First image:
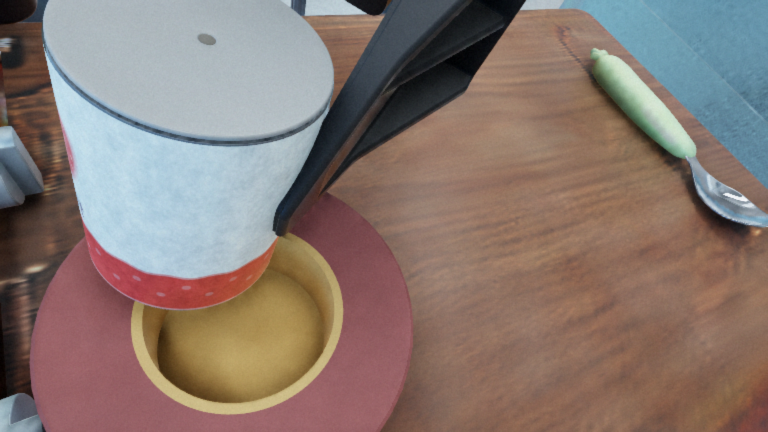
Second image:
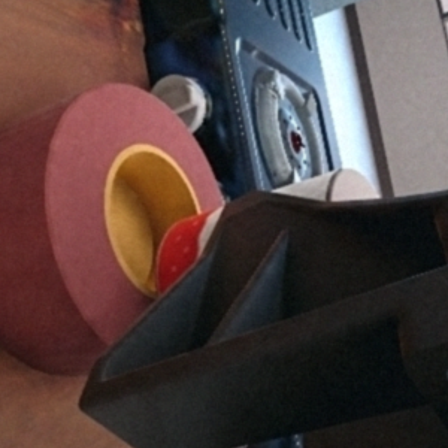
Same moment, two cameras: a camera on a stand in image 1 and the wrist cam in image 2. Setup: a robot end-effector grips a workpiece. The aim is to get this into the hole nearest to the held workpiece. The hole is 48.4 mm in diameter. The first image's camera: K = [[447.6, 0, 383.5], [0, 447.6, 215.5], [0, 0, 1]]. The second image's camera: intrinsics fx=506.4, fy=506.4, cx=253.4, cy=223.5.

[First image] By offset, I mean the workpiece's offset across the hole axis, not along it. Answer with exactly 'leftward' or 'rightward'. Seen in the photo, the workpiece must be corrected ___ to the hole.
rightward
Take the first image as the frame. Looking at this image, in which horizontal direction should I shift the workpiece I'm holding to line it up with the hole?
To the right.
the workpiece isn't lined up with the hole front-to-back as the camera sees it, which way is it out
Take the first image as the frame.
back, away from the camera
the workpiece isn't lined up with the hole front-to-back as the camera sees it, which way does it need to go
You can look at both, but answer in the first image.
forward, toward the camera
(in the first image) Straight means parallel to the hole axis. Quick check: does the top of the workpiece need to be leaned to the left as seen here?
Yes.
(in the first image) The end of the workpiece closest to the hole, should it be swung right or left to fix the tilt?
It should be swung right.
